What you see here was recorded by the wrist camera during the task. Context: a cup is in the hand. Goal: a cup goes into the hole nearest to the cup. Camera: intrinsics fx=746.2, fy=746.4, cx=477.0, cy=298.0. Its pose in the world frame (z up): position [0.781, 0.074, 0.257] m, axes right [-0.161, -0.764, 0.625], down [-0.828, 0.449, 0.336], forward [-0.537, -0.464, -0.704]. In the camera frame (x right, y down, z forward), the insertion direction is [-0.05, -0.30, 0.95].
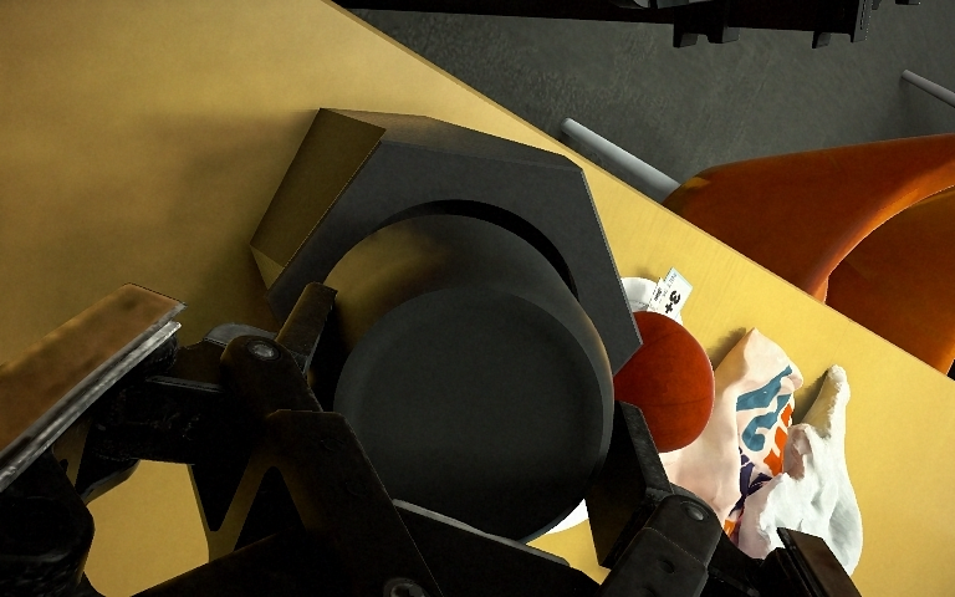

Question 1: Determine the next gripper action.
Swing the cup's tail end 3° left and 10° away from the camera, pivoting on its leading end. Move the cup 3.9 mm right and 0.7 mm away from the camera. Then slide it straight in.
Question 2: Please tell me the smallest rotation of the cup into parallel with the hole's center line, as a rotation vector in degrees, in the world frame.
[-5, -8, 6]
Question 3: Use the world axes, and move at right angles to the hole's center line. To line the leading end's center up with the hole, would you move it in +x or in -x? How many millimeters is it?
-x, 1.2 mm
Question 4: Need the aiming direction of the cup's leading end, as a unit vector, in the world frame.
[-0.41, -0.43, -0.80]
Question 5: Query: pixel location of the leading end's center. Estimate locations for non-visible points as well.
(447, 351)
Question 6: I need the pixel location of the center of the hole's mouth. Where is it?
(457, 321)
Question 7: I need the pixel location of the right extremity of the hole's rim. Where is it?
(582, 313)
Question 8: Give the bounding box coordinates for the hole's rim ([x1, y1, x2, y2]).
[332, 200, 579, 431]
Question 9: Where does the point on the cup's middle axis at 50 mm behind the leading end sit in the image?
(460, 394)
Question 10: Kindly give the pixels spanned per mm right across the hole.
3.0
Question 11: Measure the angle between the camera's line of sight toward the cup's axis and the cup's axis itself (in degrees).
12°
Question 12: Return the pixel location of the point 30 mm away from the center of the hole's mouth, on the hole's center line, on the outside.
(460, 355)
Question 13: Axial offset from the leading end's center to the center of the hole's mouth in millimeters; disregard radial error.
28.1 mm
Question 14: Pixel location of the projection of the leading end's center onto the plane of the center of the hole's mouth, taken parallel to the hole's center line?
(446, 320)
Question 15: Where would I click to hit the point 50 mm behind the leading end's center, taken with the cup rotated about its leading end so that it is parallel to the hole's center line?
(450, 432)
